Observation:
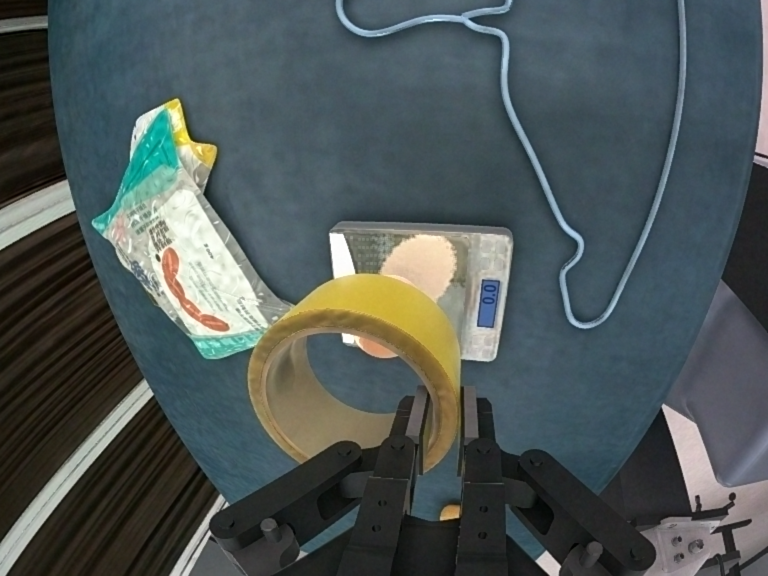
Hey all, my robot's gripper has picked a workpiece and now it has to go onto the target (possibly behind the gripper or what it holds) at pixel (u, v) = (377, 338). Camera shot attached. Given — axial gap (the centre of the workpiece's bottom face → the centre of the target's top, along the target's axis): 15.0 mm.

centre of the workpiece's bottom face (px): [371, 358]
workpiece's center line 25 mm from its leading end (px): [360, 381]
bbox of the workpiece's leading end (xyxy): [290, 273, 460, 426]
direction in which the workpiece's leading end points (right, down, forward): [0.20, -0.31, 0.93]
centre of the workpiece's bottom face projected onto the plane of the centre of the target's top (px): [378, 342]

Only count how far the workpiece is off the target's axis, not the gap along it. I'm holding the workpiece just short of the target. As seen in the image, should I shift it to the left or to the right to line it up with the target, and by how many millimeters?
To the left, 1.8 mm

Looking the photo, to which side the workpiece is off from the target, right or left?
Right

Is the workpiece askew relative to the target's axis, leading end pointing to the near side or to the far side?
far side

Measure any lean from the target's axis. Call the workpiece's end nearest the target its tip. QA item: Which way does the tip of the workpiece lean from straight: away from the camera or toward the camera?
The tip leans 13° away from the camera.

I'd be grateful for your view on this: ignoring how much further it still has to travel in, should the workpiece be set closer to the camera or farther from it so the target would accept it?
closer

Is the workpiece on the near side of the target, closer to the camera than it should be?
No
